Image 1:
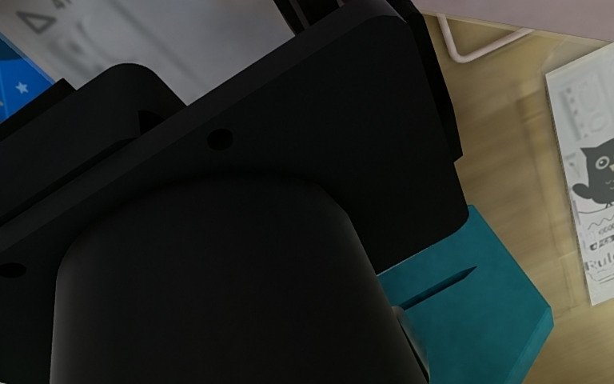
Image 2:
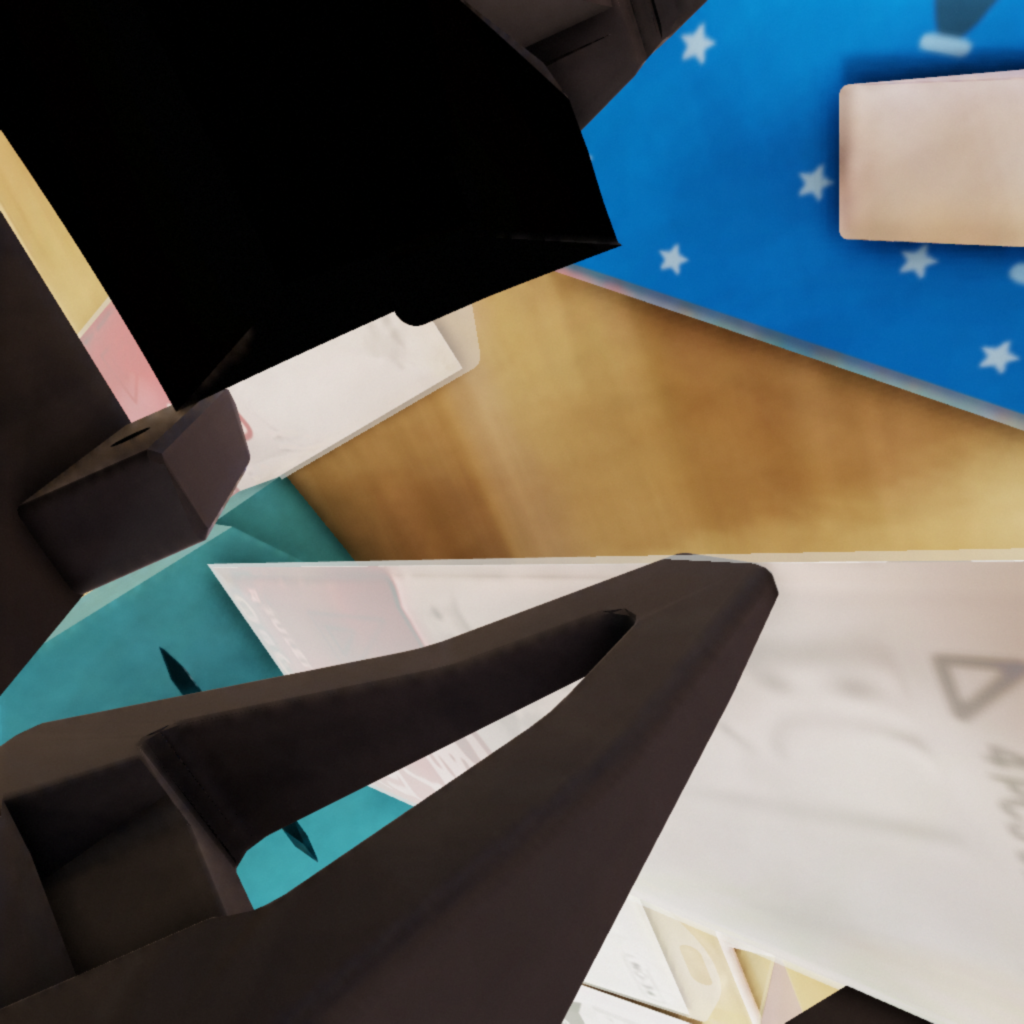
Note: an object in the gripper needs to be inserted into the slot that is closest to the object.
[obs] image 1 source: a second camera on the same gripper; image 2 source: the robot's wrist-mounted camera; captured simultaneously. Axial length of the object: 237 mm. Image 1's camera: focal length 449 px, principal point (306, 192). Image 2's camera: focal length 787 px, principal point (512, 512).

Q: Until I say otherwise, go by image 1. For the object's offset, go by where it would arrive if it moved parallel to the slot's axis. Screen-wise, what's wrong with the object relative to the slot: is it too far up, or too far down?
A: It's too far up on the screen.
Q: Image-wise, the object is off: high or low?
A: High
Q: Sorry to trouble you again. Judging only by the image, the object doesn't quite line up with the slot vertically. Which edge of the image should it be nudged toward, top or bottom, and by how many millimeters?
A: Bottom, 17 mm
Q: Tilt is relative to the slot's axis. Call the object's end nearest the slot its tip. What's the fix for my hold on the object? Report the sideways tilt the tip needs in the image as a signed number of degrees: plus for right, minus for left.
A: -3°
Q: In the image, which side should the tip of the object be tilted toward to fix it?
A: Left
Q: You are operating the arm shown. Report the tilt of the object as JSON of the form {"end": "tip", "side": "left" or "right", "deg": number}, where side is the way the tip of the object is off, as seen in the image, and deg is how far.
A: {"end": "tip", "side": "right", "deg": 3}
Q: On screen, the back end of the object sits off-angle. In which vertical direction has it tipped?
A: Up
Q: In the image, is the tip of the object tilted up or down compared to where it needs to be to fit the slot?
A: down
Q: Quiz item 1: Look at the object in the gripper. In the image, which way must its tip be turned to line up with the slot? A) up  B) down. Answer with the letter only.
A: A
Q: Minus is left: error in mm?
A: -20 mm
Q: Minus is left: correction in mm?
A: 20 mm
